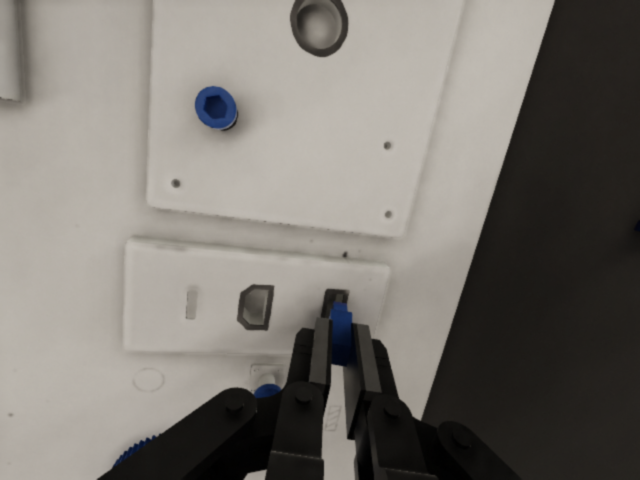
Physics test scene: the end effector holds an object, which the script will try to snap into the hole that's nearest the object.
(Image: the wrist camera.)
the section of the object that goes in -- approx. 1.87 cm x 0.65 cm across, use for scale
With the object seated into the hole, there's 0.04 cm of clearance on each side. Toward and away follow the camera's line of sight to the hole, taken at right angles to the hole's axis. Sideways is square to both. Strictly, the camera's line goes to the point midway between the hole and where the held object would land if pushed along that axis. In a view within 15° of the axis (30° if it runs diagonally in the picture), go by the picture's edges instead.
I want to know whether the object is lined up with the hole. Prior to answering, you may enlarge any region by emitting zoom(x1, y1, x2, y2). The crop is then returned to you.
zoom(300, 270, 420, 390)
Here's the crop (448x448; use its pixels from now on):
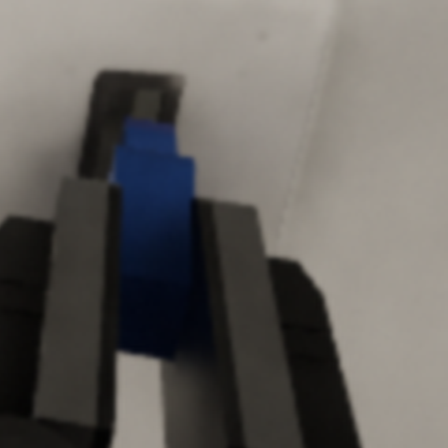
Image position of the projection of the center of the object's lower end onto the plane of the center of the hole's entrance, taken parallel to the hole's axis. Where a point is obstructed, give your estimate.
(129, 169)
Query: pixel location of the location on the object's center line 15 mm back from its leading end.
(140, 254)
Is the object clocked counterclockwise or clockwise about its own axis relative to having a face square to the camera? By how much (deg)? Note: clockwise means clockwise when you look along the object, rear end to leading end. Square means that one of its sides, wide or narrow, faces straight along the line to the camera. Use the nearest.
13° clockwise
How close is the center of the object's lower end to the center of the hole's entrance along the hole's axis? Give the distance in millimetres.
3.9 mm
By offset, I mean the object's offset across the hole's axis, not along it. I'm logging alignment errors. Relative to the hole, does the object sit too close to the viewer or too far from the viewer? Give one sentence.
It sits too far from the viewer.
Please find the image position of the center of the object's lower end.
(136, 185)
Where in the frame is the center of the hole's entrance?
(124, 156)
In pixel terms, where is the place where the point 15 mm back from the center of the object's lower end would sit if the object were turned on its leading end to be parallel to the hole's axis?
(169, 253)
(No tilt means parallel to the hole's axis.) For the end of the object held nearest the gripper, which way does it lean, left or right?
left
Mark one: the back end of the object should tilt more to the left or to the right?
right
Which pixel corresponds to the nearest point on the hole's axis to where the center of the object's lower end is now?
(132, 171)
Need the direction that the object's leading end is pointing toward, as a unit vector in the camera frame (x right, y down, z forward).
[0.02, -0.30, 0.96]
